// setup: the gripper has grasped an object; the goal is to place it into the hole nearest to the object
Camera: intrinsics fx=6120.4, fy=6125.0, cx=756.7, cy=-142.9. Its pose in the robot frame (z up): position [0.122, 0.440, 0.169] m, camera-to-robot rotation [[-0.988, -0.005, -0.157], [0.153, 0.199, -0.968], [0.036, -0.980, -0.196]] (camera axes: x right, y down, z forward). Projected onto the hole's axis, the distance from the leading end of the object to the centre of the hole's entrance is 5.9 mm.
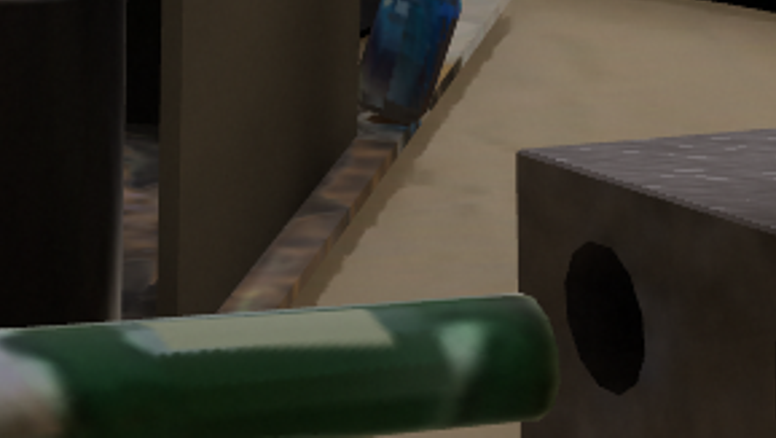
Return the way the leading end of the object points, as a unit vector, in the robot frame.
[-0.95, -0.32, -0.02]

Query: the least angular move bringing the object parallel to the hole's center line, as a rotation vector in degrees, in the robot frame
[0, 1, -2]

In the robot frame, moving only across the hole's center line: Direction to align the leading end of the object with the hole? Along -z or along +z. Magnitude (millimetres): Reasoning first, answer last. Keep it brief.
Move toward the bottom of the picture ≈ -2.2 mm, along [-0.09, 0.28, -0.95]
Move to the far side ≈ -0.5 mm, along [0.29, -0.91, -0.30]
z: -2.2 × -0.95 + -0.5 × -0.3 = 2.2 mm
So: +z, 2.2 mm

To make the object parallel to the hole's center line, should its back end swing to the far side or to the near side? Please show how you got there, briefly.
If it were straight, the object would be seen about 66° from end-on
It's seen about 65° from end-on
Its back end leans 66 - 65 = 1° to the near side, so its leading end points to the far side
So: far side

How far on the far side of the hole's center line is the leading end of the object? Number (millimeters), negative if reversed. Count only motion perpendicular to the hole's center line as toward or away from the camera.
+0.5

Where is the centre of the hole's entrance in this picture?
(604, 317)

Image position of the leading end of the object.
(529, 355)

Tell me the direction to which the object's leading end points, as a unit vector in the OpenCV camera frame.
[0.88, -0.04, 0.47]

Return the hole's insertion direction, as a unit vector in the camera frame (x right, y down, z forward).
[0.90, -0.05, 0.44]

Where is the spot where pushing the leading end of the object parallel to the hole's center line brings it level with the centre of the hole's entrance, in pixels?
(604, 348)

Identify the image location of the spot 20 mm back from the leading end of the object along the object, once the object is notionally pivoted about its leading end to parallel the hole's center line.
(272, 381)
